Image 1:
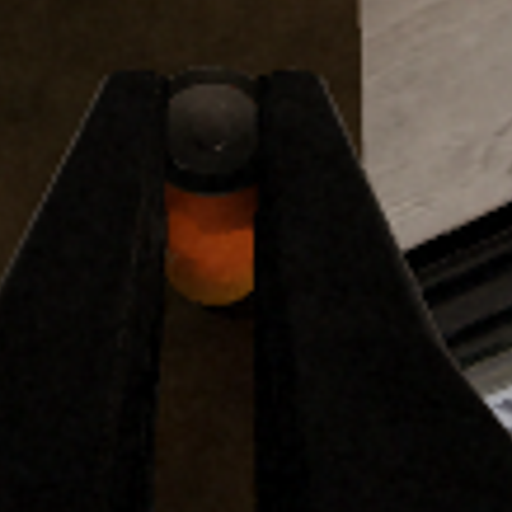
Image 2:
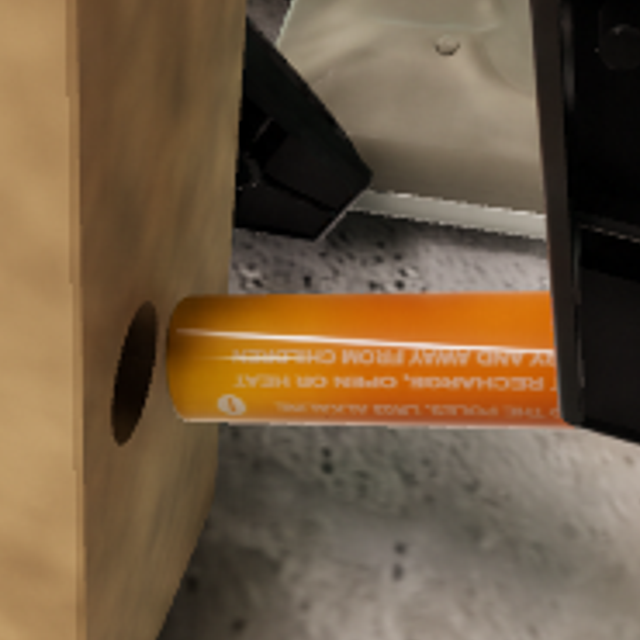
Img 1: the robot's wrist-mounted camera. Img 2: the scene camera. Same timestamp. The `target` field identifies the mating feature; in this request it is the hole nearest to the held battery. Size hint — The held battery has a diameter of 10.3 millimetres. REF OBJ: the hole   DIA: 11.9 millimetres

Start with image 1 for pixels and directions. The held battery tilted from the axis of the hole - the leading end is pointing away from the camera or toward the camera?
Away
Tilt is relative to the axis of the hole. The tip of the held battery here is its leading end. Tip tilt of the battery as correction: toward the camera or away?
As correction, the tip should be tilted 13° toward the camera.
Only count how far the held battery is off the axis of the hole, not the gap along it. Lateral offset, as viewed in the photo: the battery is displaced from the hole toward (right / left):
Left
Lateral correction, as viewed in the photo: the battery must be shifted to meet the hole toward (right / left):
Right
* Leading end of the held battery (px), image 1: (214, 258)
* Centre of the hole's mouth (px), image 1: (241, 269)
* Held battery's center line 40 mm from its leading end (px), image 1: (211, 141)
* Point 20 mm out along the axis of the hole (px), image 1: (248, 178)
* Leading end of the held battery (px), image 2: (180, 358)
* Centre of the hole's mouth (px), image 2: (135, 373)
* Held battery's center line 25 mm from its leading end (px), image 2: (493, 359)
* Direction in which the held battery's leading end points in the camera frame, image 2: [-0.94, 0.00, 0.34]
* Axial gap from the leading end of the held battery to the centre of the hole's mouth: 3 mm
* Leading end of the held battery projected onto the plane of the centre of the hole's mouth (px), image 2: (146, 351)
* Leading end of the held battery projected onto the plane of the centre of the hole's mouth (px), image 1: (213, 270)
